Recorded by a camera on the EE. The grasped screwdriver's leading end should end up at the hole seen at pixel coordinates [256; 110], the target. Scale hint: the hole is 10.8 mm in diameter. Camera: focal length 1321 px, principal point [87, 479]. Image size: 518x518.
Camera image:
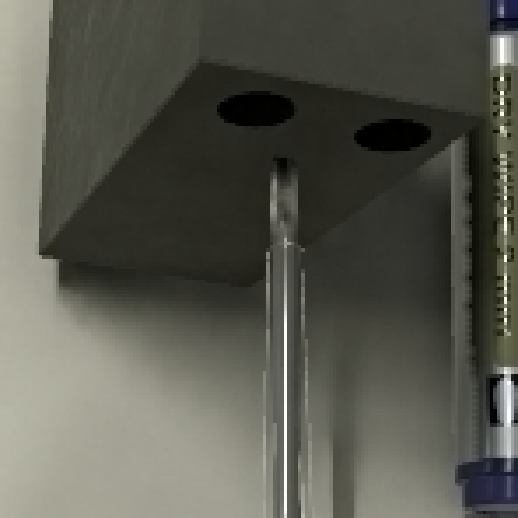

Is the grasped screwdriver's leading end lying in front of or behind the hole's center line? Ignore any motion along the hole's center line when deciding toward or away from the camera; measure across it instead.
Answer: Behind
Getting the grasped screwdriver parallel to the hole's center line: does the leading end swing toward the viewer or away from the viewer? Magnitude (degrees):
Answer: 3° toward
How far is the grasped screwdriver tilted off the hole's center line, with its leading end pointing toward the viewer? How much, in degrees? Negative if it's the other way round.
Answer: -3
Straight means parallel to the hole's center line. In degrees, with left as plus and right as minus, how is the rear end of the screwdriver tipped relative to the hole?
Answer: -2°
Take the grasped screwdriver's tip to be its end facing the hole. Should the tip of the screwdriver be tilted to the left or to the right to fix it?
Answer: The tip should be tilted to the right.
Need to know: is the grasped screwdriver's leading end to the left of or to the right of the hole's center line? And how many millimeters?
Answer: 3.9 mm right
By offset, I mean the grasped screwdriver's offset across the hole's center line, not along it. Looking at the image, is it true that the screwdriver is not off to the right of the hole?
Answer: No
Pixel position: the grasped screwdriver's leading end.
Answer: [283, 157]
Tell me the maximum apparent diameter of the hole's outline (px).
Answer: 79
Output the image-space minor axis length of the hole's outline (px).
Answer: 35
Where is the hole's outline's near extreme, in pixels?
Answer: [256, 91]
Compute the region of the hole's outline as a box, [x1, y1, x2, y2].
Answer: [217, 91, 295, 127]
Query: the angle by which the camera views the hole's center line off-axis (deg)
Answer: 64
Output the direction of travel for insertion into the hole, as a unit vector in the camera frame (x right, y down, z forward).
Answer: [0.05, -0.98, 0.18]
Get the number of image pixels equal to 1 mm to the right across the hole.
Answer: 7.4
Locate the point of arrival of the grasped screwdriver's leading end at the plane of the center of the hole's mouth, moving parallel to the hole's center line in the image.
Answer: [284, 130]
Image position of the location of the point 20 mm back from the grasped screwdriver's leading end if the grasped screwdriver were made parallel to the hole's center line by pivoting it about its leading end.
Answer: [280, 293]
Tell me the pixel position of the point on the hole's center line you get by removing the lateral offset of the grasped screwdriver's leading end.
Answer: [255, 137]
